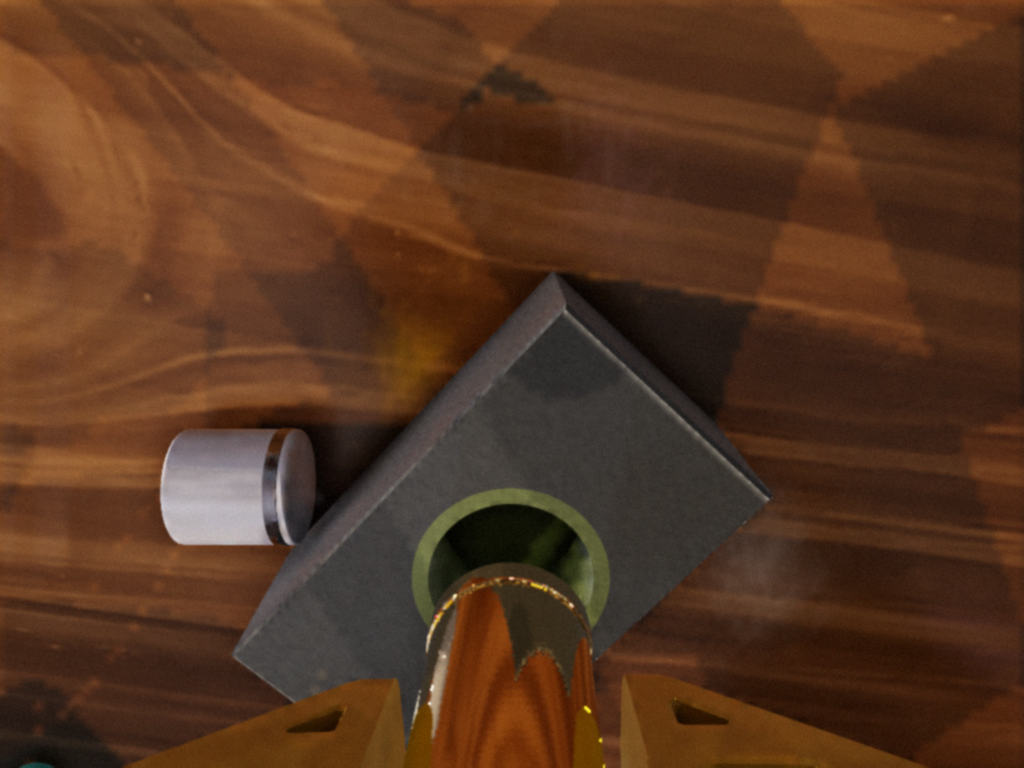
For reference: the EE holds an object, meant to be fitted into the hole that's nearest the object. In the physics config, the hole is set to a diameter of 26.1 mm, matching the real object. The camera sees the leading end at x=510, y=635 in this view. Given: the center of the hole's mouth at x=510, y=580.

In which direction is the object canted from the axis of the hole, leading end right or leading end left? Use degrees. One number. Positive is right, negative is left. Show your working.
Leading end at x=510, y=635
20 mm back along its center line: x=506, y=737
If it were straight, that would be at x=510, y=739
The difference has a component of 3.1 px left
At about 9.24 px/mm, that's 3.1 / 9.24 = 0.3 mm
Its rear end leans asin(0.3 / 20) = 1° that way, so its leading end points right
Answer: 1
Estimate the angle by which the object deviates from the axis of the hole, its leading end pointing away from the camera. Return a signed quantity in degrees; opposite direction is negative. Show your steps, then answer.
If it were straight, the object would be seen about 32° from end-on
It's seen about 32° from end-on
Its rear end leans 32 - 32 = 0°
Answer: 0
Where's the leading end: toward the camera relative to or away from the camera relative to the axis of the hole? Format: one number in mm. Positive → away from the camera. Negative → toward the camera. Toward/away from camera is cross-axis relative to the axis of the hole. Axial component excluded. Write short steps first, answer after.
Leading end at x=510, y=635, hole at x=510, y=580
Gap along the axis ≈ 21.1 mm
Pushed straight in, it lands at x=510, y=560
Its miss has a component of 20.3 px toward the camera
Scale that way ≈ 5.75 px/mm
Offset = 20.3 / 5.75 = 3.5 mm
Answer: -3.5
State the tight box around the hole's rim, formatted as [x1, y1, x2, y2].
[428, 504, 593, 653]
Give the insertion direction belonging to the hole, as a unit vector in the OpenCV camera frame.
[0.00, -0.26, 0.97]
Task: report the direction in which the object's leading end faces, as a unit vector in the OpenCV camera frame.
[0.01, -0.25, 0.97]
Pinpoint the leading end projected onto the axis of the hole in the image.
x=510, y=659
